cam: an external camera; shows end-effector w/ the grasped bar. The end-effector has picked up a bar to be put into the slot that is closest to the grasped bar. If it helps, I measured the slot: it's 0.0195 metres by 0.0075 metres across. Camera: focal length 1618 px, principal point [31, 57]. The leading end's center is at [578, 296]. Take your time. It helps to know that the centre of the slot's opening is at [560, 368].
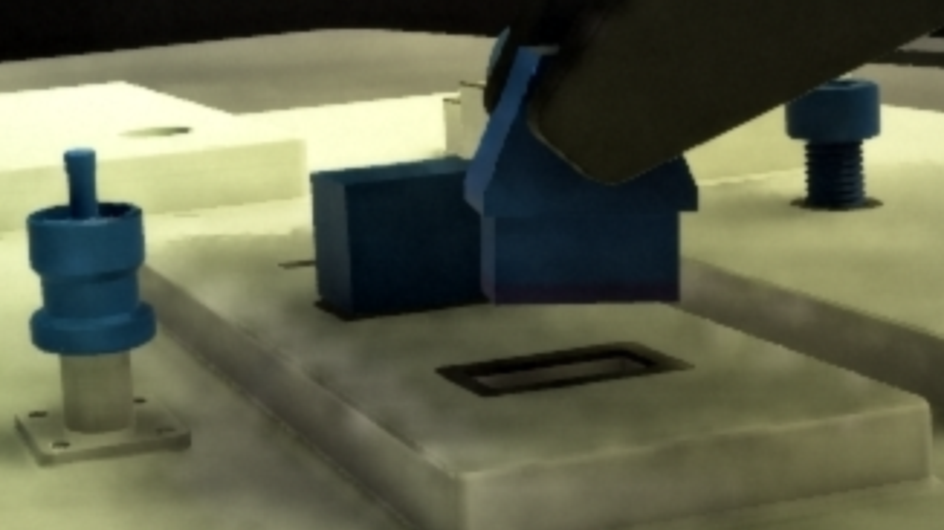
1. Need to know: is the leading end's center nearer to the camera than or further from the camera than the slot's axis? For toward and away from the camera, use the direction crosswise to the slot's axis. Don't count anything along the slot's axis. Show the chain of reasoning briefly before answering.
Leading end at [578, 296], slot at [560, 368]
Gap along the axis ≈ 8.5 mm
Pushed straight in, it lands at [582, 376]
Its miss has a component of 8.0 px nearer to the camera
Scale that way ≈ 2.66 px/mm
Offset = 8.0 / 2.66 = 3.0 mm
Answer: nearer
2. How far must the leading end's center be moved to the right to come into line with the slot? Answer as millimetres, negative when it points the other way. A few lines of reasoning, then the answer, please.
Leading end at [578, 296], slot at [560, 368]
Gap along the axis ≈ 8.5 mm
Pushed straight in, it lands at [582, 376]
Its miss has a component of 21.9 px to the right
Scale that way ≈ 9.95 px/mm
Offset = 21.9 / 9.95 = 2.2 mm
Answer: -2.2
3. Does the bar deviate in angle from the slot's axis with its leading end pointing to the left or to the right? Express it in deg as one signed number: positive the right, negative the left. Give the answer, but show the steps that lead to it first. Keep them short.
Leading end at [578, 296]
10 mm back along its center line: [578, 201]
If it were straight, that would be at [573, 201]
The difference has a component of 4.7 px to the right
At about 10.15 px/mm, that's 4.7 / 10.15 = 0.5 mm
Its top leans asin(0.5 / 10) = 3° that way, so its leading end points to the left
Answer: -3
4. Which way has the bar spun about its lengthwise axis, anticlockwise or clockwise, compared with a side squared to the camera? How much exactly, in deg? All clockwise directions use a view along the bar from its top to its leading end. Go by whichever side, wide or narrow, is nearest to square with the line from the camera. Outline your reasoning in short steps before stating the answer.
Across its leading end, its midline runs from [488, 297] to [669, 294]
Square to the camera, that would run from [486, 292] to [673, 300]
So it's rolled about 15° anticlockwise
Answer: anticlockwise, 15°
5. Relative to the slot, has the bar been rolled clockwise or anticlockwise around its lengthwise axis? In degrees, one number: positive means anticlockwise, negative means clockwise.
-15
